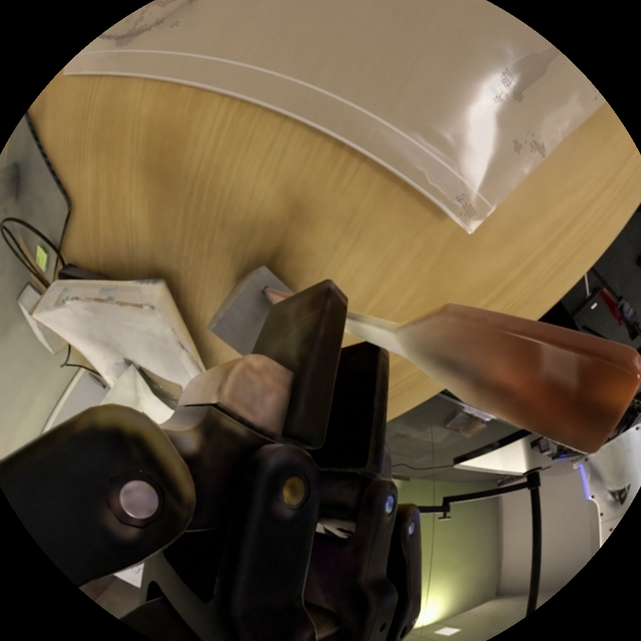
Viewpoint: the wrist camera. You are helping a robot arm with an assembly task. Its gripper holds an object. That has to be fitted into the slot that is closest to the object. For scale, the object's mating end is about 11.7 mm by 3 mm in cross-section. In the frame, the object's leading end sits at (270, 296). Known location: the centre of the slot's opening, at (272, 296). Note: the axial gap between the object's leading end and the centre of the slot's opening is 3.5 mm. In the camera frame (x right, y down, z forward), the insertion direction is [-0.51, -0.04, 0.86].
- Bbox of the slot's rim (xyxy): [260, 285, 283, 308]
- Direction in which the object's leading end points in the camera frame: [-0.45, -0.18, 0.88]
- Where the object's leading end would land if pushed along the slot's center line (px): (268, 296)

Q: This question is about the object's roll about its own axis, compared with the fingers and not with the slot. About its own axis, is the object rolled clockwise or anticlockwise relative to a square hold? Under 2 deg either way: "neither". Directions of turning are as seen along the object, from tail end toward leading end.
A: Clockwise

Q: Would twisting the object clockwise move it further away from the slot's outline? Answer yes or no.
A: Yes

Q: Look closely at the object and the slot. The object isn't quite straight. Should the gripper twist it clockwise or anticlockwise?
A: anticlockwise

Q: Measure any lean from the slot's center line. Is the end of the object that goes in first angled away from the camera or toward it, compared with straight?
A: away

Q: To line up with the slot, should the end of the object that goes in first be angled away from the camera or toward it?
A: toward

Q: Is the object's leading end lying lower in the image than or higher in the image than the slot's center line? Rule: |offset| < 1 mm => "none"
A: none

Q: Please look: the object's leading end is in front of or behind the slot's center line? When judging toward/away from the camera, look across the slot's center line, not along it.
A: In front

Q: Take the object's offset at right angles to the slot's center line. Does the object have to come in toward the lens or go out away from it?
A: out

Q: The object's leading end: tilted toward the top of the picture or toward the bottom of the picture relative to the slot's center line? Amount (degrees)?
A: Up, 7 deg

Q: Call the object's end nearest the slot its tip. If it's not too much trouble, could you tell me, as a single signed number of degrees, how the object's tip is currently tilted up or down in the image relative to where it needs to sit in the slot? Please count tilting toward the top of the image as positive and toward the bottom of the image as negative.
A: +7°
